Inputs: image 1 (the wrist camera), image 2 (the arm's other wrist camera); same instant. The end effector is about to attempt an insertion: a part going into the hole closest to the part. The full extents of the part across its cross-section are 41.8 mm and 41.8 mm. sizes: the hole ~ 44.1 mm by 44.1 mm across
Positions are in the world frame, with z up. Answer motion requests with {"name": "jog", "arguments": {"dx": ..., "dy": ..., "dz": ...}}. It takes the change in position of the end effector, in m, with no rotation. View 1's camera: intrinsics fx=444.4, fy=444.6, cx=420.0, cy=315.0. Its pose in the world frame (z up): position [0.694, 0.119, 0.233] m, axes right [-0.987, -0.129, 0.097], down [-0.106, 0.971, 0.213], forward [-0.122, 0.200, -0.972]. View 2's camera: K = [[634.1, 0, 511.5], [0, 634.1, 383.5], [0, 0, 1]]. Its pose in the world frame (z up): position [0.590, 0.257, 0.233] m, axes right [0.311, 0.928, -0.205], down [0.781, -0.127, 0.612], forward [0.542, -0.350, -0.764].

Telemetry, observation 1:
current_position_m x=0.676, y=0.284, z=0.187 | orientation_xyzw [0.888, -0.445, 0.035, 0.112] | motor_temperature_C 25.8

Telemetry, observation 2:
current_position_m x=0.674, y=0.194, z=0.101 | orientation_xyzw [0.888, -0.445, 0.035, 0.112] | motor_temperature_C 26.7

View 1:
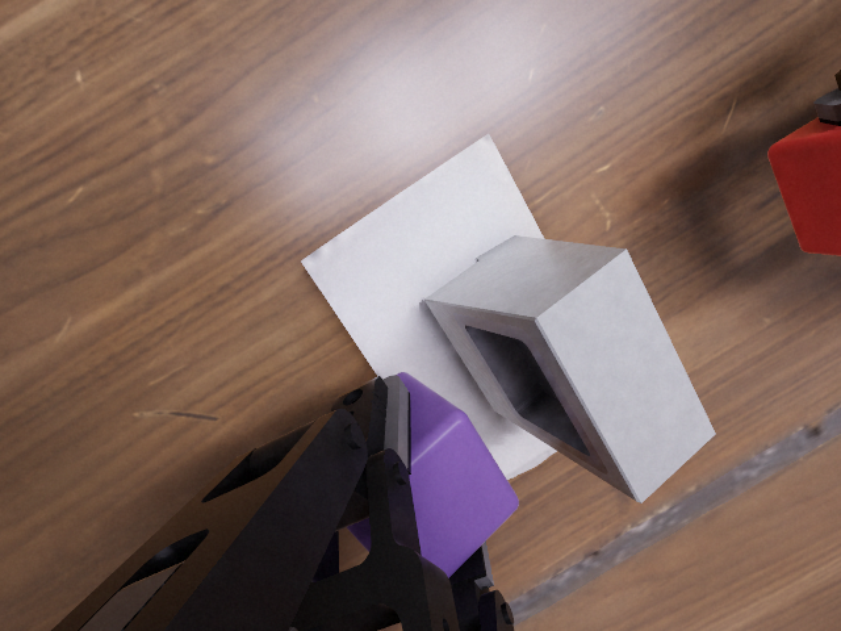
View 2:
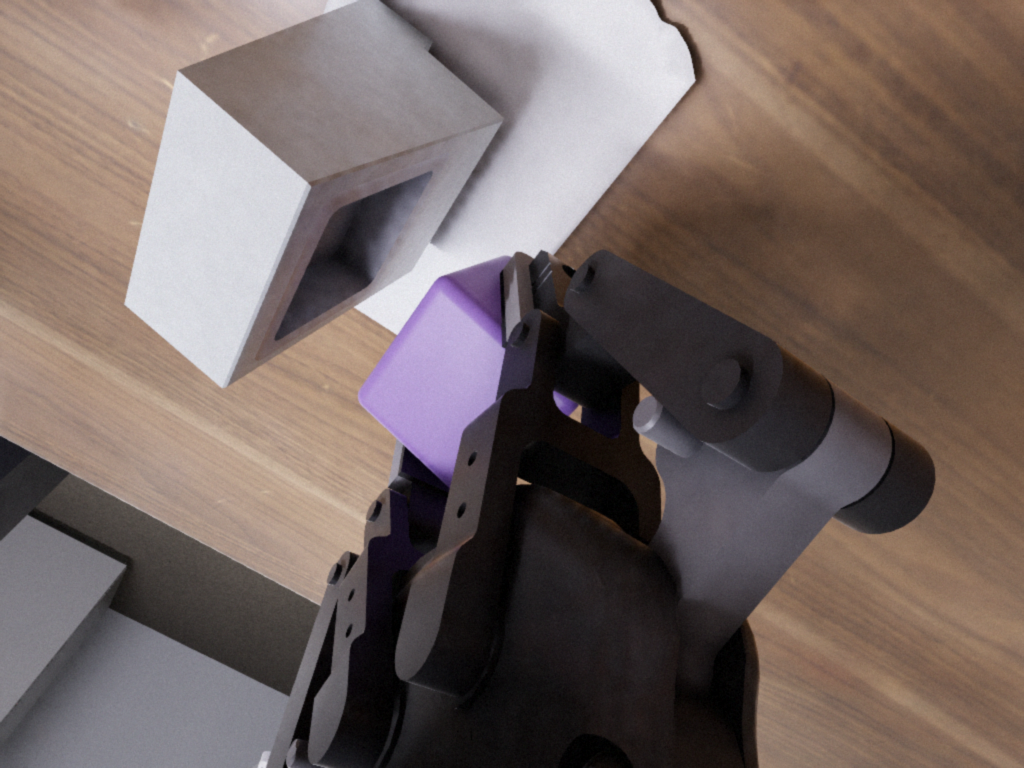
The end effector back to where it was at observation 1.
{"name": "jog", "arguments": {"dx": 0.002, "dy": 0.090, "dz": 0.086}}
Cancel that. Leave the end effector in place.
{"name": "jog", "arguments": {"dx": 0.000, "dy": 0.000, "dz": 0.000}}
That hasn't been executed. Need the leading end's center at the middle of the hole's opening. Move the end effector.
{"name": "jog", "arguments": {"dx": -0.020, "dy": -0.016, "dz": -0.006}}
